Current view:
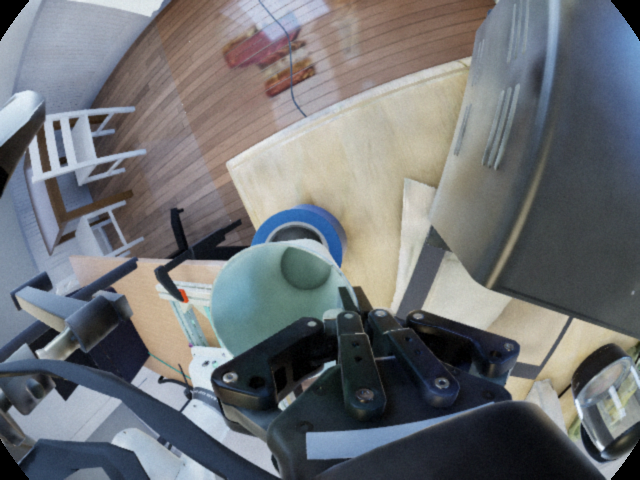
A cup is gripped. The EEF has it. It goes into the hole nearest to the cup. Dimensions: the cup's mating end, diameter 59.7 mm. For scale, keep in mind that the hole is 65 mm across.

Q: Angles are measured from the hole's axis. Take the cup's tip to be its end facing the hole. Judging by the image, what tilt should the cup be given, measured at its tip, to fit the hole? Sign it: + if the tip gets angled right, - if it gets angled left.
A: -7°
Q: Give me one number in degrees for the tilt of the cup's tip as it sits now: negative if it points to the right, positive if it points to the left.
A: -7°
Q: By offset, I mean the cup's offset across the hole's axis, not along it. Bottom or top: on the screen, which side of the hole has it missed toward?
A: bottom
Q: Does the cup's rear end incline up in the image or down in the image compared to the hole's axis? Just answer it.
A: Down
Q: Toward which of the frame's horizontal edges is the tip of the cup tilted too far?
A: Toward the top edge
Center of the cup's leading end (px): (306, 265)
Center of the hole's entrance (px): (295, 254)
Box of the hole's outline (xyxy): [265, 224, 326, 285]
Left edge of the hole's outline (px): (265, 254)
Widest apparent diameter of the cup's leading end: 53 px
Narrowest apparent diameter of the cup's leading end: 51 px
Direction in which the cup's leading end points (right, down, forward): [0.06, -0.15, 0.99]
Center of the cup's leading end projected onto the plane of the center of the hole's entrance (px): (306, 265)
